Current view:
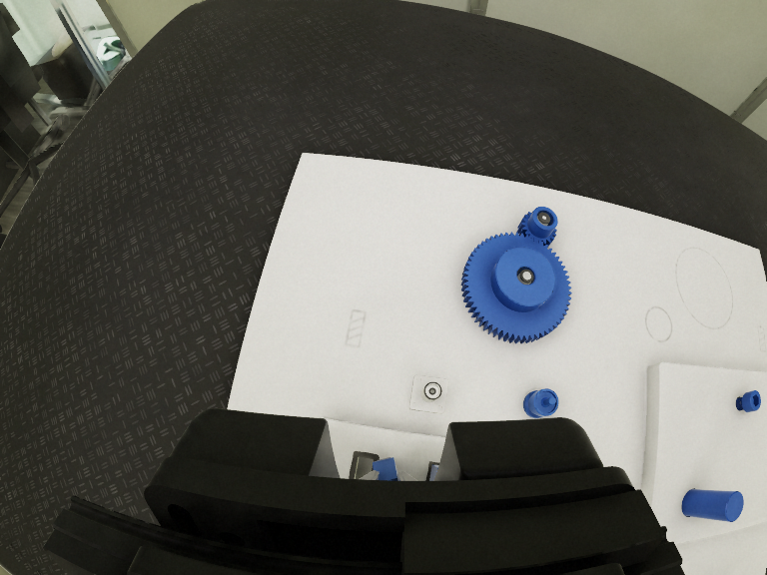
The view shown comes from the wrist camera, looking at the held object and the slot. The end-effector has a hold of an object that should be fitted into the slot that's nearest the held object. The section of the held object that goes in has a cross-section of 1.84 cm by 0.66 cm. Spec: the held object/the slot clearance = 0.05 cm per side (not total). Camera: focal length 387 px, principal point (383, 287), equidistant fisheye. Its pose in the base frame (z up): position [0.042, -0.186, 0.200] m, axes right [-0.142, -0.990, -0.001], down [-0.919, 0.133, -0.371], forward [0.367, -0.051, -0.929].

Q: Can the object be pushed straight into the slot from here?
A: Not yet. Swing the object's tail end 7° toward the top of the picture, pivoting on its leading end. Roll it 23° clockwise, as seen from its tail end. Shift the object 12.2 mm left and 0.6 mm toward the bottom of the picture. Then slide it straight in.
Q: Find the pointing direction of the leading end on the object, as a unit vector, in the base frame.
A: [0.12, -0.02, -0.99]
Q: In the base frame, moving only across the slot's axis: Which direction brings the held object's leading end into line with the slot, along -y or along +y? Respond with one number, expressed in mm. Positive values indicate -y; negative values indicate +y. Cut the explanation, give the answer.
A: -12.1
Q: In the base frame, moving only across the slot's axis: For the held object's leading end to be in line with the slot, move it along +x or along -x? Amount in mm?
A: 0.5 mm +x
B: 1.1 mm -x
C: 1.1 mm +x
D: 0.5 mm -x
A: C
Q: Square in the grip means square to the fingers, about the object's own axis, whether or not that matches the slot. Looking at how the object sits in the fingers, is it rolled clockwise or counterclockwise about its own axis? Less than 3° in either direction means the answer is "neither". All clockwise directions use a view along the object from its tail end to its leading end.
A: counterclockwise
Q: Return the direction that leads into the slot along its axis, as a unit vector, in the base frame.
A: [0.00, 0.00, -1.00]
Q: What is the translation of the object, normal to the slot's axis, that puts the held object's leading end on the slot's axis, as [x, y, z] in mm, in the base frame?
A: [1.1, 12.1, 0.0]
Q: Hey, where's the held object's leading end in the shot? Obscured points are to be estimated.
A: (388, 476)
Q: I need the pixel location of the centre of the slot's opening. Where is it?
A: (362, 477)
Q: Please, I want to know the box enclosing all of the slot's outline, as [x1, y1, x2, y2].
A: [350, 456, 373, 498]
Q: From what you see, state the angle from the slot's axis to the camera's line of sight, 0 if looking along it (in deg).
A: 7
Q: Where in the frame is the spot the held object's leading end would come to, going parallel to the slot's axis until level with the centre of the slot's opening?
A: (388, 476)
